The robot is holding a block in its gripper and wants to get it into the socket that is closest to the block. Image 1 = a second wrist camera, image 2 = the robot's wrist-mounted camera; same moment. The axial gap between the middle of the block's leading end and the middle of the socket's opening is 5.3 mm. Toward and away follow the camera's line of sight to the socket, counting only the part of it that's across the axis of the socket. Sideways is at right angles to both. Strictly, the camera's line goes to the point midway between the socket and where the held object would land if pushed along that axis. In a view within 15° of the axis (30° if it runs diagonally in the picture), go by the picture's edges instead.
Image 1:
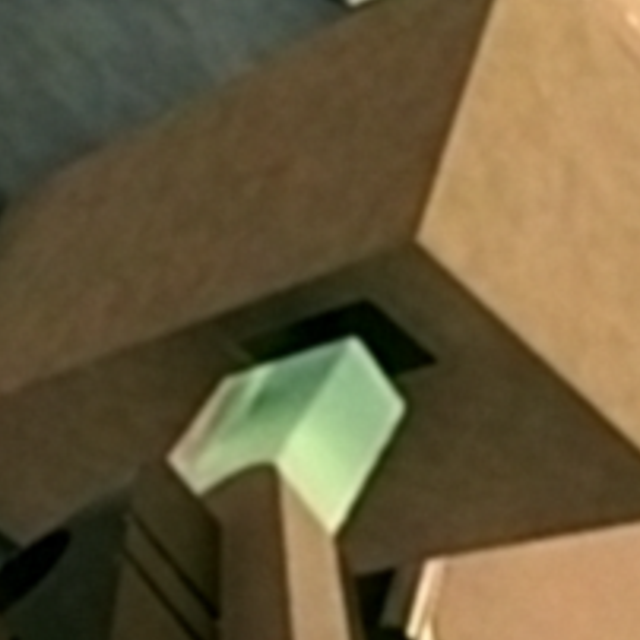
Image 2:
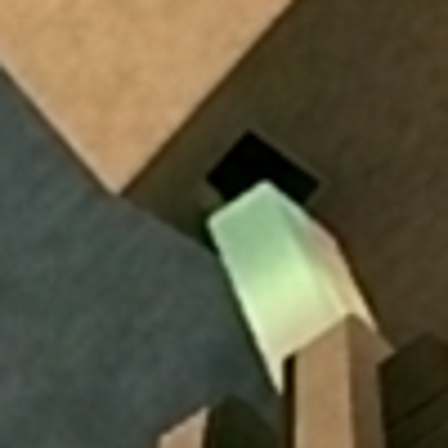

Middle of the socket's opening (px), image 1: [334, 352]
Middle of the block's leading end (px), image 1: [313, 391]
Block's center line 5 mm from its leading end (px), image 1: [287, 432]
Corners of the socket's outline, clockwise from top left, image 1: [234, 343], [367, 296], [441, 362], [306, 402]
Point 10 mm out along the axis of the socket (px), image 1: [299, 454]
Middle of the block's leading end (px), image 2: [270, 227]
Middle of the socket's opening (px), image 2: [257, 189]
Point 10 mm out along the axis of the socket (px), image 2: [313, 248]
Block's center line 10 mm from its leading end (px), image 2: [305, 304]
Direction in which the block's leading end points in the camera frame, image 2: [-0.31, -0.68, 0.67]
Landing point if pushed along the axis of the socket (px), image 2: [241, 196]
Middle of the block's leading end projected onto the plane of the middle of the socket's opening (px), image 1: [332, 338]
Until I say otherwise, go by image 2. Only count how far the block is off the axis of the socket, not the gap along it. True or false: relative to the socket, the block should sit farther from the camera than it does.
True
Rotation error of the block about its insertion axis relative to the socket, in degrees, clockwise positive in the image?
+3
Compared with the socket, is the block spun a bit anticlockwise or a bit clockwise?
clockwise
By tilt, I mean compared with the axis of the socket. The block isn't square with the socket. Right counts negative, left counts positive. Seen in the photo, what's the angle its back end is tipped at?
16°
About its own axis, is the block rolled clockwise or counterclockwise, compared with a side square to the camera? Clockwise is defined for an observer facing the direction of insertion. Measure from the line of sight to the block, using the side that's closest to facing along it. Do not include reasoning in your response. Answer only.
Counterclockwise
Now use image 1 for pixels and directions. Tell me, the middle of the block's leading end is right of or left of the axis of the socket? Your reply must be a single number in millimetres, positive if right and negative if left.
-0.6
